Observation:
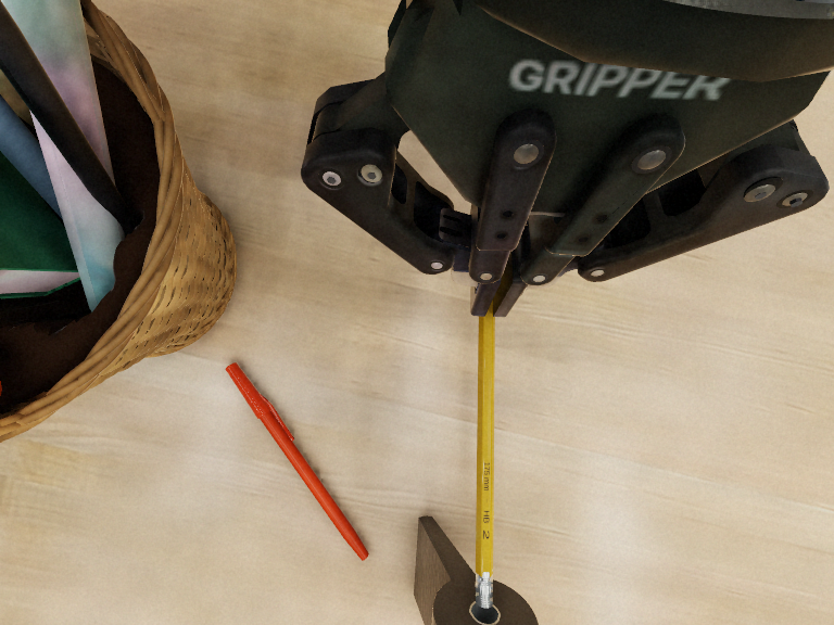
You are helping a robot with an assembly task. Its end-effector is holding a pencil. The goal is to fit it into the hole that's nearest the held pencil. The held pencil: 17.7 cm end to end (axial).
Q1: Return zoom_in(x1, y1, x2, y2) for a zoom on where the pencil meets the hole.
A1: zoom_in(420, 485, 560, 625)
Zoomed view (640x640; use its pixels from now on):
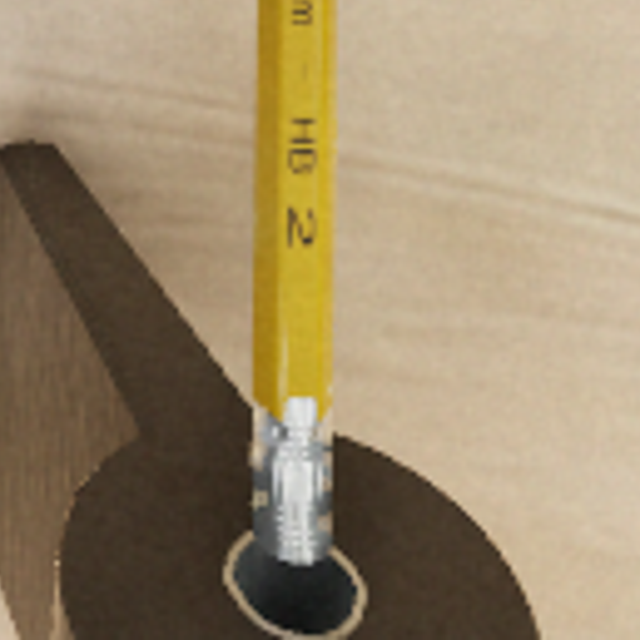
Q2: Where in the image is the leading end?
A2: [292, 535]
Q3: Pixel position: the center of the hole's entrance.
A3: [294, 582]
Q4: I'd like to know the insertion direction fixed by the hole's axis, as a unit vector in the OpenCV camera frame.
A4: [-0.07, 1.00, -0.04]
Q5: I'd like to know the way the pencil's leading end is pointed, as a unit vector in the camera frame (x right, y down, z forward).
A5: [-0.03, 0.99, -0.13]
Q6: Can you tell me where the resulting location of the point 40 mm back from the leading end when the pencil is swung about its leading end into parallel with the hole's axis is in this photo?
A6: [317, 109]
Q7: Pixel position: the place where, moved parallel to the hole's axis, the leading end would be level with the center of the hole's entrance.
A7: [289, 586]
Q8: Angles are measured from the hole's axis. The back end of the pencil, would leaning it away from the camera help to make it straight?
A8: No
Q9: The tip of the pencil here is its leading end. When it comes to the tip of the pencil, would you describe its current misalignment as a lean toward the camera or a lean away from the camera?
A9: Toward
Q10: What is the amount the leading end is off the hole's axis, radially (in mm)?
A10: 0.7 mm
